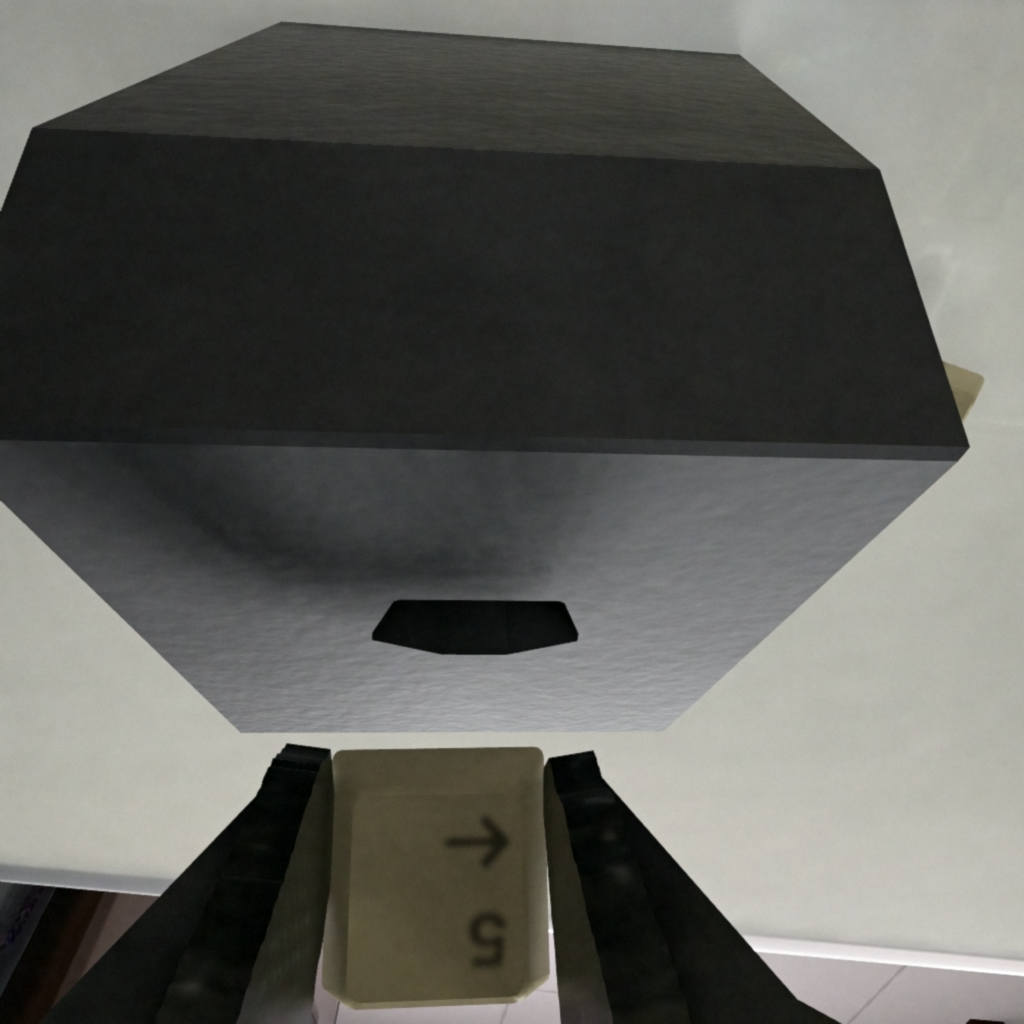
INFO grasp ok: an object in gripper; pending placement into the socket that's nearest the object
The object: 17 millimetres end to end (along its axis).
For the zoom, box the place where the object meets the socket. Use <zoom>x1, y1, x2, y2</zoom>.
<zoom>150, 414, 760, 1024</zoom>
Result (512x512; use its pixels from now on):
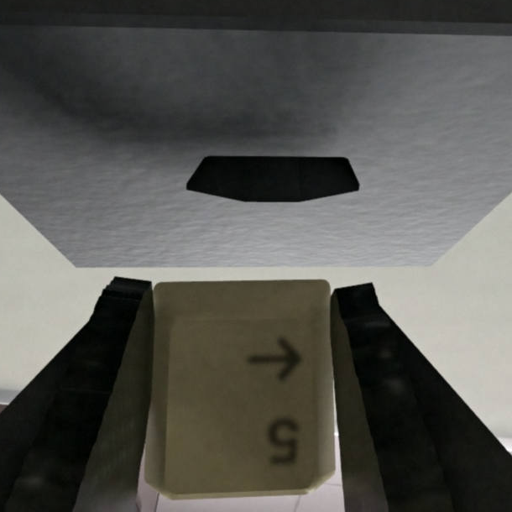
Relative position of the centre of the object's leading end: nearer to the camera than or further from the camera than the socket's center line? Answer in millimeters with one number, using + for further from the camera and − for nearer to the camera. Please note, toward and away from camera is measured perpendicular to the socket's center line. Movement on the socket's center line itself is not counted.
-2
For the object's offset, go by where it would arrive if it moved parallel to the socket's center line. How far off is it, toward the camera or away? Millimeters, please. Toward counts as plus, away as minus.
+2 mm
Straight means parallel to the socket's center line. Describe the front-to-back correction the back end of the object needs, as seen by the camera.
Leaning toward the camera
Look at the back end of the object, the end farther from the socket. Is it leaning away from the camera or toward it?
Away
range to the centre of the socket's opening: 7.1 cm
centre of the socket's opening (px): (274, 181)
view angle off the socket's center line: 71 degrees
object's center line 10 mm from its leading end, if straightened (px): (239, 396)
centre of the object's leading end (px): (242, 279)
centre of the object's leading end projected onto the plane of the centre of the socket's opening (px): (244, 175)
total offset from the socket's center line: 3 mm
